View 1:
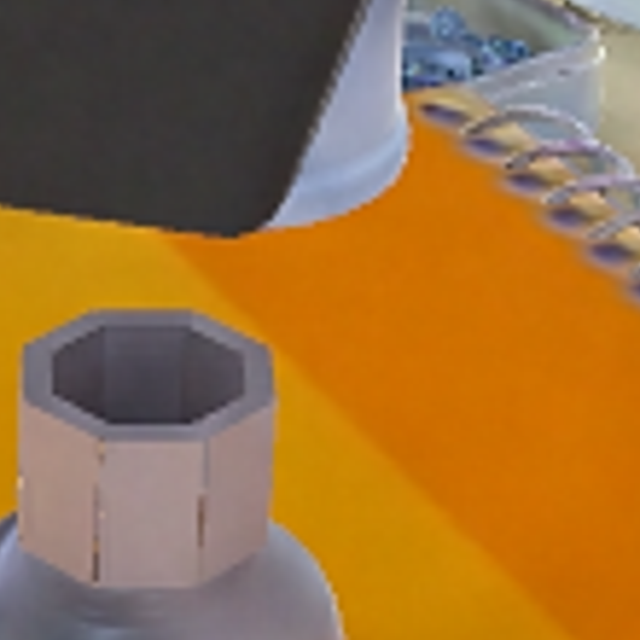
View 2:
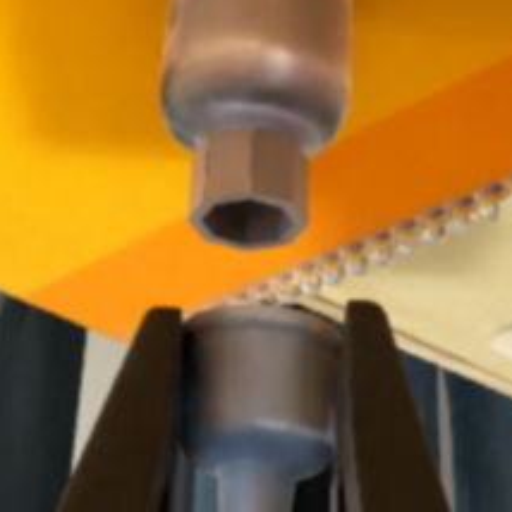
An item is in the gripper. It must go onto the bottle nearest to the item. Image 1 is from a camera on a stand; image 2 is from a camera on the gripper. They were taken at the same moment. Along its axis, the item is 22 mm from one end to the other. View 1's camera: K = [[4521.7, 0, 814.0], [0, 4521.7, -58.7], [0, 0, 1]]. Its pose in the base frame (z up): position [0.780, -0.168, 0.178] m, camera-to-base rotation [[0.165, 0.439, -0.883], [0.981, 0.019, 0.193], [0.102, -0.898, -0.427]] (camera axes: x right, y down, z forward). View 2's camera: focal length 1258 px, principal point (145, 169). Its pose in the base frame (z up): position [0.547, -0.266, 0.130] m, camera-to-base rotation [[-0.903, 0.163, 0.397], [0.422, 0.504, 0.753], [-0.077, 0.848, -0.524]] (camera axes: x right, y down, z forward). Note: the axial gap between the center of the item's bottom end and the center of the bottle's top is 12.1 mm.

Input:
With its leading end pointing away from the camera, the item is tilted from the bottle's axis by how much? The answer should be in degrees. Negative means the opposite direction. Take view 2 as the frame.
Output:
0
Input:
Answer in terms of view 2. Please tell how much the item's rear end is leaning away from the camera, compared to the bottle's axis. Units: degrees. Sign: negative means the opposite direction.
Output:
0
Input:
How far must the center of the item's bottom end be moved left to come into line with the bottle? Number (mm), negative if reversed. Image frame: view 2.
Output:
1.7
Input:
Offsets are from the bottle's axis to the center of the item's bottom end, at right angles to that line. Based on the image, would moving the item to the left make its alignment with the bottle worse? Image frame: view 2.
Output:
No
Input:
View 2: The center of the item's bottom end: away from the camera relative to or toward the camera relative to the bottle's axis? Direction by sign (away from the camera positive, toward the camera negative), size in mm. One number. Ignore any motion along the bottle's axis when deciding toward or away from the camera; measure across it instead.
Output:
2.7
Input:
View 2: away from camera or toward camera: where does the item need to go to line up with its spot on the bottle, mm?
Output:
toward camera, 2.7 mm
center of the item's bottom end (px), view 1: (225, 148)
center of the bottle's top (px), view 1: (149, 373)
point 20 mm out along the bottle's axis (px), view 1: (166, 2)
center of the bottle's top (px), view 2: (247, 222)
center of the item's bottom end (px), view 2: (259, 337)
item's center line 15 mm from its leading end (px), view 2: (254, 477)
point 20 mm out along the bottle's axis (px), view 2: (240, 398)
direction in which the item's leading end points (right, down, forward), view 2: [0.08, -0.85, 0.52]
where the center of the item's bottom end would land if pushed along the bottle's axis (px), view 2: (262, 235)
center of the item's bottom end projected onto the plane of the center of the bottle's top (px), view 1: (214, 367)
